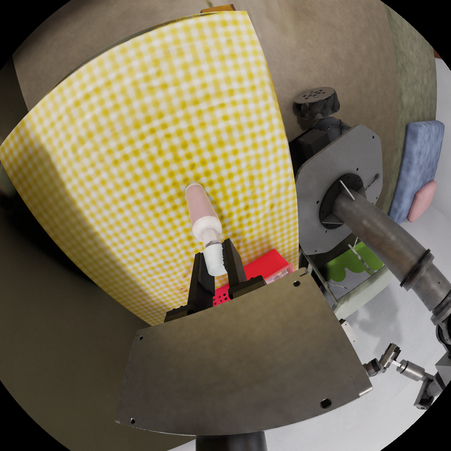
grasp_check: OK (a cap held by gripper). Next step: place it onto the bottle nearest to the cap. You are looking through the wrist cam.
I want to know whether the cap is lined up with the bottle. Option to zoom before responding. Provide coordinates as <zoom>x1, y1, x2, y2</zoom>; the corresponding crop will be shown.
<zoom>140, 200, 240, 300</zoom>
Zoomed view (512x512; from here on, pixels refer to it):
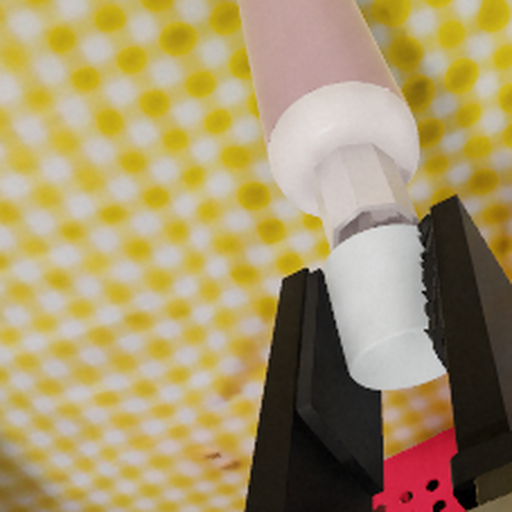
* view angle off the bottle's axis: 44°
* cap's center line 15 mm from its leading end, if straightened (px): (398, 307)
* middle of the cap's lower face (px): (381, 258)
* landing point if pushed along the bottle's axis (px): (376, 246)
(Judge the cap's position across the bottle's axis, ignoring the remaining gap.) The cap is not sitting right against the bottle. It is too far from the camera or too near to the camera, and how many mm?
Too far from the camera, by 2 mm.
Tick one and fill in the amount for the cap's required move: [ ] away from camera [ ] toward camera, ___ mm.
Toward camera, 2 mm
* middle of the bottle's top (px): (375, 237)
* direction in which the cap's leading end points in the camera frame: [-0.27, -0.74, 0.62]
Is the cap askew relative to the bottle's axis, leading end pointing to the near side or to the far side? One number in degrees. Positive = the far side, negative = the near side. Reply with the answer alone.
-13
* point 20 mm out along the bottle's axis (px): (397, 301)
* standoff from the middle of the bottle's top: 4 mm
